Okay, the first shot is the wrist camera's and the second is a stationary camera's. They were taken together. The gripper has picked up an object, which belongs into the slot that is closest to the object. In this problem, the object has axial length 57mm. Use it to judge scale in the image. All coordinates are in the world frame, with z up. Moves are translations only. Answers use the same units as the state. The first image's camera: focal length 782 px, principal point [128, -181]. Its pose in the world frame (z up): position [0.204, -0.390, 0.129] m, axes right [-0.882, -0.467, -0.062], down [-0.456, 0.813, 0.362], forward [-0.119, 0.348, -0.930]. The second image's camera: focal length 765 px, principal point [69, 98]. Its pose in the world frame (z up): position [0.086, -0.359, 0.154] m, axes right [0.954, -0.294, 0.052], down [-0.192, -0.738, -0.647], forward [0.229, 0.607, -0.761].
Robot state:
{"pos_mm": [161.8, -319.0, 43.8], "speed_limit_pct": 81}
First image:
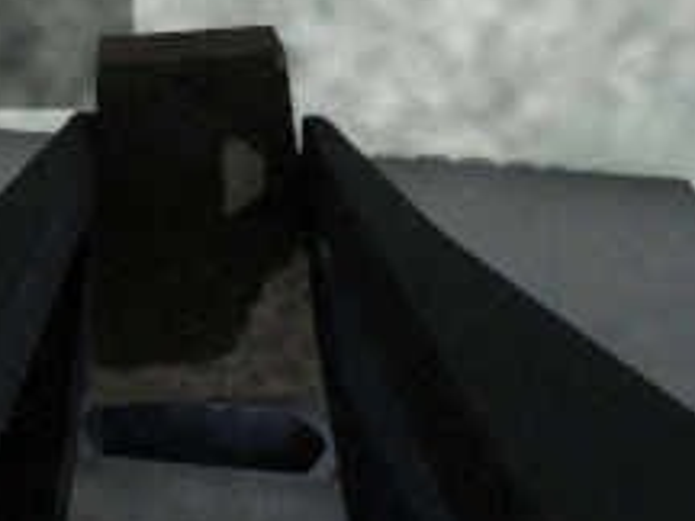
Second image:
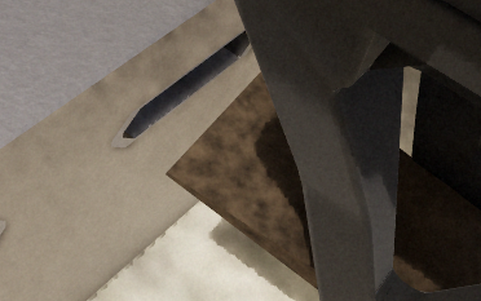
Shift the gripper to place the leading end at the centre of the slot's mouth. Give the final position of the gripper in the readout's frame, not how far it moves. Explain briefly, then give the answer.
Now at [161.8, -319.0, 43.8]
Move by [-3.0, 7.0, 0.7]
x: 161.8 - 3.0 = 158.8
y: -319.0 + 7.0 = -312.0
z: 43.8 + 0.7 = 44.5
=> [158.8, -312.0, 44.5]
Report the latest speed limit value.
81%
